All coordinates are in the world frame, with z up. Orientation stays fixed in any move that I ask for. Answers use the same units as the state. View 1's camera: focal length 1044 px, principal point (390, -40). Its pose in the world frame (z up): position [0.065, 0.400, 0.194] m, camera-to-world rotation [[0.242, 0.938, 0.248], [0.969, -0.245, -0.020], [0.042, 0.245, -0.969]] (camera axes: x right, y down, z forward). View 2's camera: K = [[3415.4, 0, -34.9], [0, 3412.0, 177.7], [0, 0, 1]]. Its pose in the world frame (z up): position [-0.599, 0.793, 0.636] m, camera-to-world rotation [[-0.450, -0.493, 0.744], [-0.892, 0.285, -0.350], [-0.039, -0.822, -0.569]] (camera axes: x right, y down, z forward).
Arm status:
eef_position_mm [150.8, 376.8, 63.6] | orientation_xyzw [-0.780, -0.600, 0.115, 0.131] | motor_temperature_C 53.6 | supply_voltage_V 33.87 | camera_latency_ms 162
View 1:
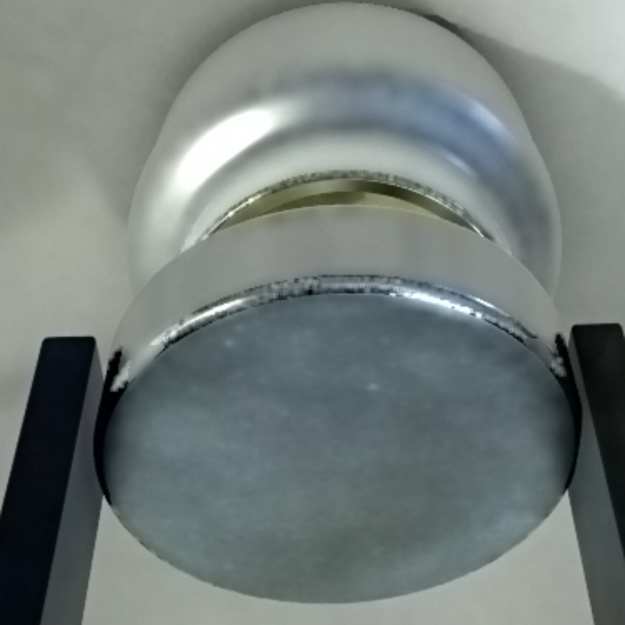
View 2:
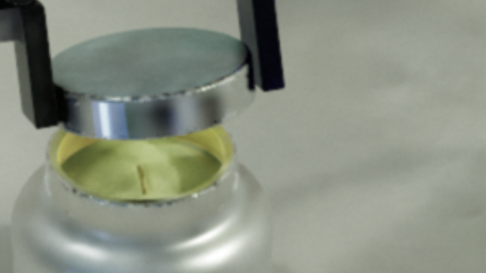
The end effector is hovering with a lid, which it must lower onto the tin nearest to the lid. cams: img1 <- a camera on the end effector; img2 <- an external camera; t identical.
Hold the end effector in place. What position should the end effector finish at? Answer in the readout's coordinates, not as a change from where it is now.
[150.8, 376.8, 63.6]
